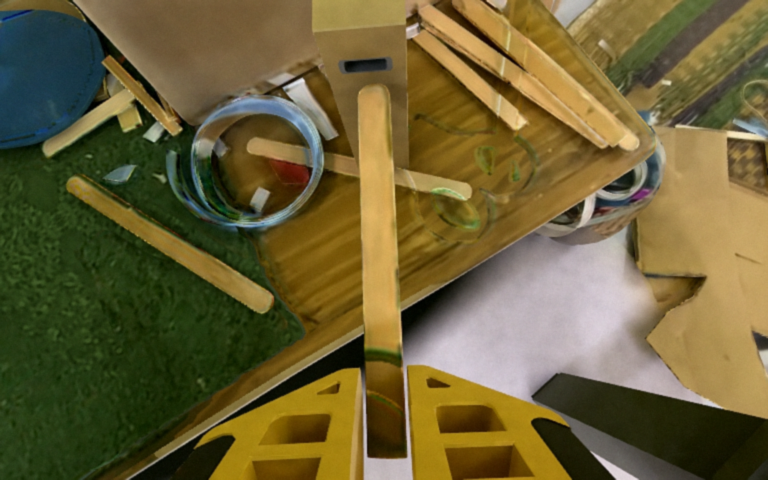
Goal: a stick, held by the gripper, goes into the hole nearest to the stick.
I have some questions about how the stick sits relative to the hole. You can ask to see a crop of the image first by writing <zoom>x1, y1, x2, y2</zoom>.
<zoom>300, 40, 480, 220</zoom>
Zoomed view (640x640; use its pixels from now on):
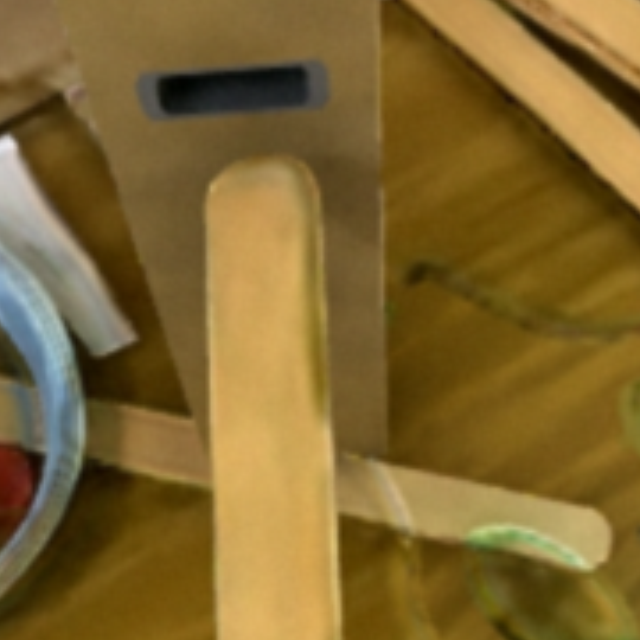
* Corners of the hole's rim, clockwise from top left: (152, 77), (308, 64), (311, 104), (162, 116)

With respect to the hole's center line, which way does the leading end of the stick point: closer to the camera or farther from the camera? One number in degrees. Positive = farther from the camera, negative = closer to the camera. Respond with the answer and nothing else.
0

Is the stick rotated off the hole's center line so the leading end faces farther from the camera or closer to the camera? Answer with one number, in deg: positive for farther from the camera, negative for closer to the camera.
0
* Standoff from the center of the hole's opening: 3 mm

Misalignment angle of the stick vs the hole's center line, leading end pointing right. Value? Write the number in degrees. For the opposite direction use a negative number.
0
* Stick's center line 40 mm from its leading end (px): (278, 608)
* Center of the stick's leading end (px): (261, 157)

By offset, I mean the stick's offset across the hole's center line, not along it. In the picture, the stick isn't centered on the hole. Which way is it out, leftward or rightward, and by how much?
Rightward, 2 mm
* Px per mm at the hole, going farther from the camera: 8.3
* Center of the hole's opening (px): (233, 91)

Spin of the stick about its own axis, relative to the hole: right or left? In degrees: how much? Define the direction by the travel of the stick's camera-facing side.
Left, 6 degrees

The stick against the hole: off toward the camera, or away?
away

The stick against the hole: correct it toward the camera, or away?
toward the camera
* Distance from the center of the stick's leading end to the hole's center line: 4 mm
